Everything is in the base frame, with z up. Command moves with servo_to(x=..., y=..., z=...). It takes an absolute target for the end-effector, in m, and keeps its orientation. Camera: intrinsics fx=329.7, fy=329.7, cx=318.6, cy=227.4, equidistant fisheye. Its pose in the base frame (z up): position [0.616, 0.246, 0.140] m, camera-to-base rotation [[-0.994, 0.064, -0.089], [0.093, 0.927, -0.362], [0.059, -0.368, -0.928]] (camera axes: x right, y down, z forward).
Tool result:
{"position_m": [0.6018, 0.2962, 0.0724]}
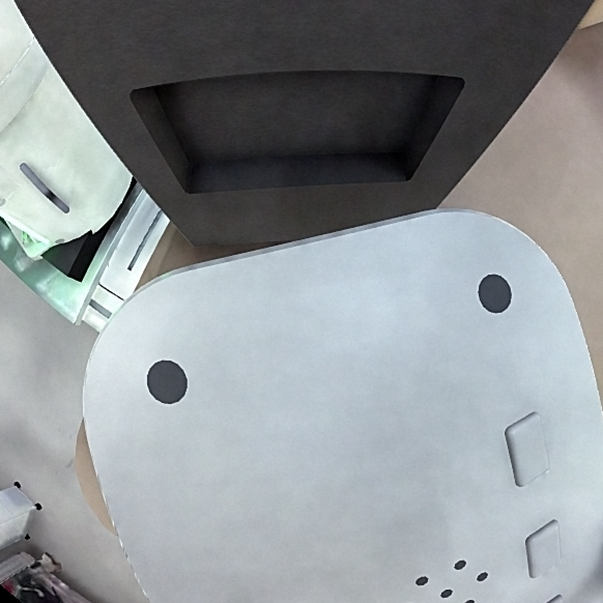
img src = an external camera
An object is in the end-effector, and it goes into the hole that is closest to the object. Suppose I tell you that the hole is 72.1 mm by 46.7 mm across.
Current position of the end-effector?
[0.6018, 0.2962, 0.0724]
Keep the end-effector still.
servo_to(x=0.6018, y=0.2962, z=0.0724)
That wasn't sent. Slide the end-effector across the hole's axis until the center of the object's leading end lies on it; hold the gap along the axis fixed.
servo_to(x=0.6012, y=0.2962, z=0.0683)
